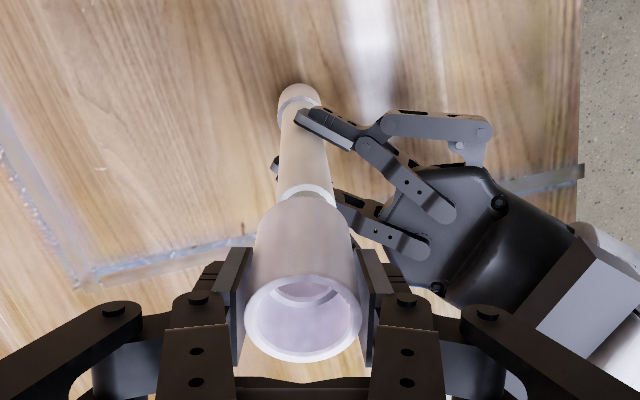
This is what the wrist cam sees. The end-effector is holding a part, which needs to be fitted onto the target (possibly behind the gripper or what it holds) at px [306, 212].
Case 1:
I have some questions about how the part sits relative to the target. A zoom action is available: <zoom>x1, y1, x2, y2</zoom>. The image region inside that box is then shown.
<zoom>160, 60, 430, 330</zoom>
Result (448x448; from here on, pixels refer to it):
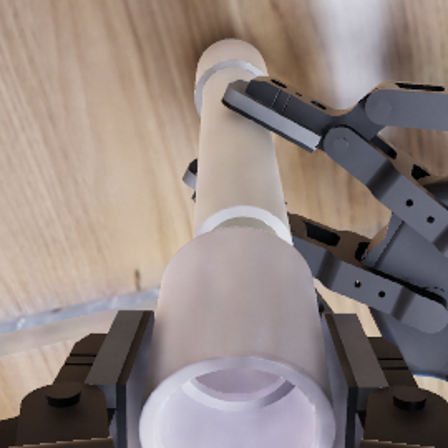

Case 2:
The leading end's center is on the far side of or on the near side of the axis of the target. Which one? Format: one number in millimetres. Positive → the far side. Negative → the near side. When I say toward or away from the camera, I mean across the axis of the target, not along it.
-7.7

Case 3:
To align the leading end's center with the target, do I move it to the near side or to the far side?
Far side

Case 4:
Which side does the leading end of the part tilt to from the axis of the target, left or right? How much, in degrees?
1 deg right

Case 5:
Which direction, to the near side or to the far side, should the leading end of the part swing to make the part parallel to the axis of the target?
Far side

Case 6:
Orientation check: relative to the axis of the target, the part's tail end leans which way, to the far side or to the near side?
Far side
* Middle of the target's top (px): (242, 252)
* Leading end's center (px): (237, 292)
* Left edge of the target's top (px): (191, 255)
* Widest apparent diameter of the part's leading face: 153 px
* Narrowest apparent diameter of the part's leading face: 128 px
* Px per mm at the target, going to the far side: 3.4
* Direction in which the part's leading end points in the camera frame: [-0.03, -0.48, 0.87]
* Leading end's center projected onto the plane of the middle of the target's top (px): (235, 226)
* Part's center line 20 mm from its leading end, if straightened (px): (239, 344)
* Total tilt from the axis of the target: 3 deg
